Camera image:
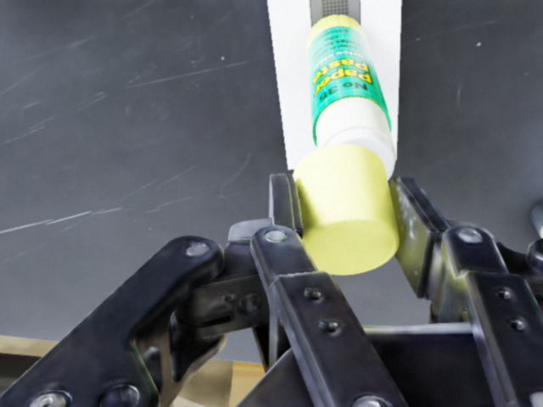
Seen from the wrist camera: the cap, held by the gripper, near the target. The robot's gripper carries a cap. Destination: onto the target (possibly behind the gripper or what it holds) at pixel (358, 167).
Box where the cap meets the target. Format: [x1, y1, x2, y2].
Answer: [230, 90, 420, 280]
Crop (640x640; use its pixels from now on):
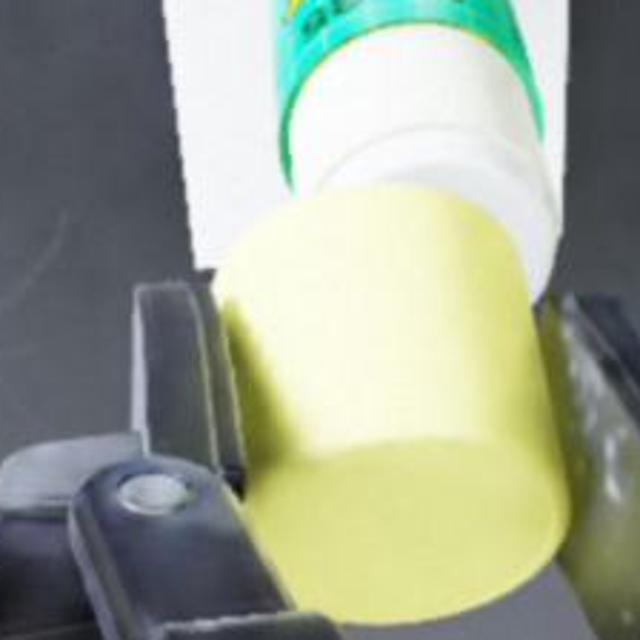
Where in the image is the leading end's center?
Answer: [366, 293]
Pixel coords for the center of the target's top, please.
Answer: [433, 262]
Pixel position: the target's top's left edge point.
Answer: [311, 282]
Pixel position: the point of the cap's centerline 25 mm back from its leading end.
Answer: [394, 500]
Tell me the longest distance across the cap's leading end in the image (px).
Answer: 313 px
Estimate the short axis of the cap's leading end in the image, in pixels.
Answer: 208 px
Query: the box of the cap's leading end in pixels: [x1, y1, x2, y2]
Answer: [211, 180, 521, 392]
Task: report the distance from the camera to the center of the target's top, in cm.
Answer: 18.5 cm
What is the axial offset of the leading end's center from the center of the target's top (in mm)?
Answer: 8.2 mm
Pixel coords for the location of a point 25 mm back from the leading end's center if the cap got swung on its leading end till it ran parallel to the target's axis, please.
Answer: [387, 461]
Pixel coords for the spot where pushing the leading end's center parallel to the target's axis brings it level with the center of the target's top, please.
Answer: [359, 246]
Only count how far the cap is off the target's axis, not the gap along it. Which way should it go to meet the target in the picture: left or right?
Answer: Right
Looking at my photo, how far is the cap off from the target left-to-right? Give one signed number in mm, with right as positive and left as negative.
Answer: -7.0 mm
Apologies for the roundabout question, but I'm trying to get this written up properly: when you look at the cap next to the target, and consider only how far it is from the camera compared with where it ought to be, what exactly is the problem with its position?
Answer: It's too close to the camera
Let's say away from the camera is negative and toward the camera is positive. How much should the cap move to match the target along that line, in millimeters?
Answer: -3.4 mm
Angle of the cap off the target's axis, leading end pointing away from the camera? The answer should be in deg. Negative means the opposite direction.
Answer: -12
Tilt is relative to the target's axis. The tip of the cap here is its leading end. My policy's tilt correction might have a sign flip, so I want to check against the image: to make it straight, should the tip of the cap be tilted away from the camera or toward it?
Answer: The tip should be tilted away from the camera.
